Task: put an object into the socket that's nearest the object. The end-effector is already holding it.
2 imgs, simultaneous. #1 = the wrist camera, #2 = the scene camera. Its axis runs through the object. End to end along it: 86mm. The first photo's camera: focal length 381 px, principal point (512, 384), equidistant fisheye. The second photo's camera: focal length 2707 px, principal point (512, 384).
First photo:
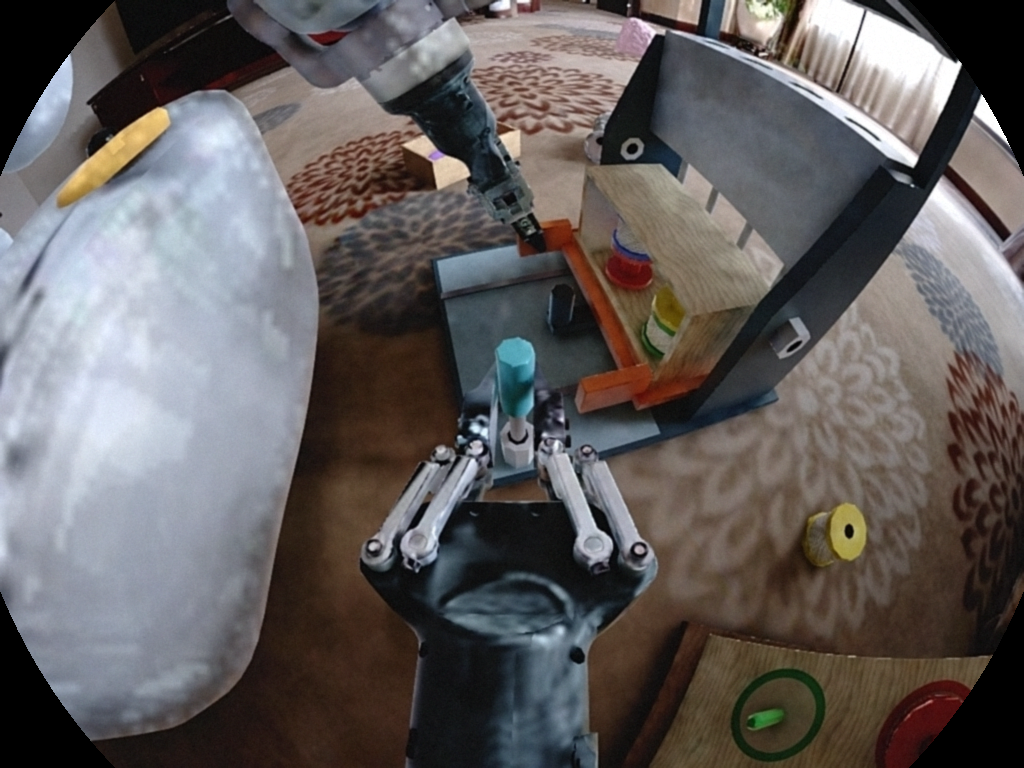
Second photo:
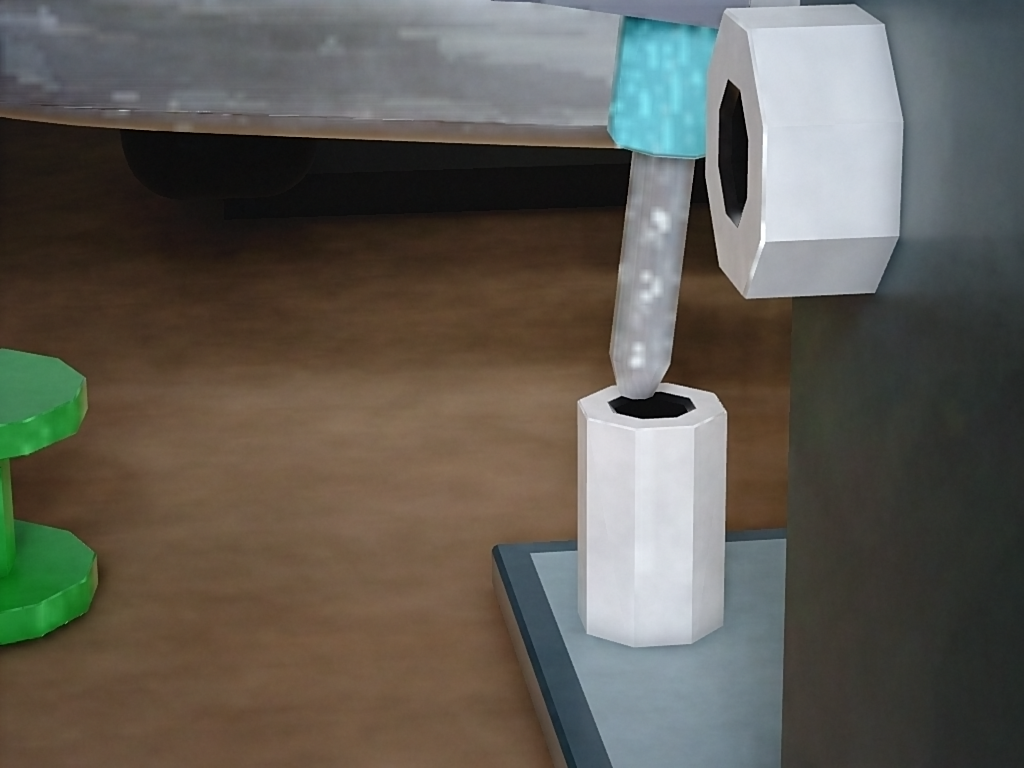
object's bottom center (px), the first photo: (518, 437)
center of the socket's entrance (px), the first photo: (518, 435)
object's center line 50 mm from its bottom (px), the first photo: (516, 394)
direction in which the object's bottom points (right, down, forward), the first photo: [0.03, 0.58, 0.81]
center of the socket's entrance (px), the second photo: (651, 405)
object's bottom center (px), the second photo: (635, 394)
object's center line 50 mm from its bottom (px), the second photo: (672, 80)
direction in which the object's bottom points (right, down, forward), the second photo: [-0.10, 0.94, 0.31]
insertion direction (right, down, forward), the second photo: [0.01, 0.95, 0.31]
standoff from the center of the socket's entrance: 2 mm
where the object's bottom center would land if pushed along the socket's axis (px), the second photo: (635, 404)
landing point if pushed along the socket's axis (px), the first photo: (518, 438)

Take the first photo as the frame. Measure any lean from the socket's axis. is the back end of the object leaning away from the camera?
yes

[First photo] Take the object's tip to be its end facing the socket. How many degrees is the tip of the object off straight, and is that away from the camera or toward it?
6°, toward the camera

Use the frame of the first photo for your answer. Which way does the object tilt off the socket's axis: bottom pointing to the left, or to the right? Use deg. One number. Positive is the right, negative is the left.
0

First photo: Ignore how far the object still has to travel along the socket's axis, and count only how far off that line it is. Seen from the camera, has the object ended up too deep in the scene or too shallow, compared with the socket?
Too shallow

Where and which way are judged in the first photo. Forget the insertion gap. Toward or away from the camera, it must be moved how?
Away from the camera
